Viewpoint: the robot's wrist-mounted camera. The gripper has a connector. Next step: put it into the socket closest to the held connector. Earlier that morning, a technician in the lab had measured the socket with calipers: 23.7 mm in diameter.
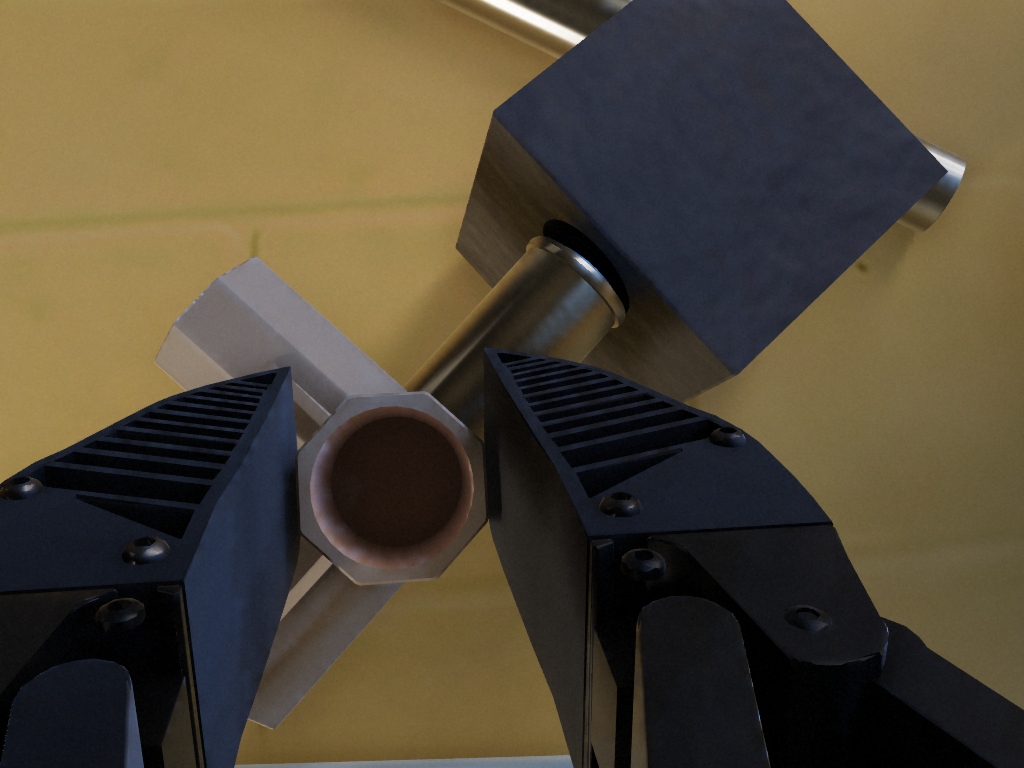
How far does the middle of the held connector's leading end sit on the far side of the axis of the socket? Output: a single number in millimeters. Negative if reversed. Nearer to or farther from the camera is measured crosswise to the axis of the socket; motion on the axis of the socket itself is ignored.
-8
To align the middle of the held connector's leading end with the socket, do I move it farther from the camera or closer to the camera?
farther
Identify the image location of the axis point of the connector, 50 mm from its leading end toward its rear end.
(408, 468)
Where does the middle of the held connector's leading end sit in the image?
(588, 267)
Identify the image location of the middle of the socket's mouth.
(585, 268)
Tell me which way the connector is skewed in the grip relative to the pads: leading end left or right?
right
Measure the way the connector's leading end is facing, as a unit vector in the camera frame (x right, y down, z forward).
[0.66, -0.74, 0.12]
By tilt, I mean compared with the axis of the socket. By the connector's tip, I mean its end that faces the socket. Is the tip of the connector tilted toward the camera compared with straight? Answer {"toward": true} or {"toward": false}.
{"toward": true}
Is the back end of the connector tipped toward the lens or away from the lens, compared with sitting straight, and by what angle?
Away from the lens, 6°
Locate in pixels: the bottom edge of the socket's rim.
(624, 314)
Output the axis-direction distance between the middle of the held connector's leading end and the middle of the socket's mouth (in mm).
3 mm
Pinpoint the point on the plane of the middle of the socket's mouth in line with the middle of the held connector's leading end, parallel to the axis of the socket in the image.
(599, 258)
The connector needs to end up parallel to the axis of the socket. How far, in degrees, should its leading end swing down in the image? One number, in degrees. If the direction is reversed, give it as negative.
7
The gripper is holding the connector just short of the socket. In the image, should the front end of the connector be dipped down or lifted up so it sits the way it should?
down
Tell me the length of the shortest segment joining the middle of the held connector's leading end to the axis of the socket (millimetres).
8 mm
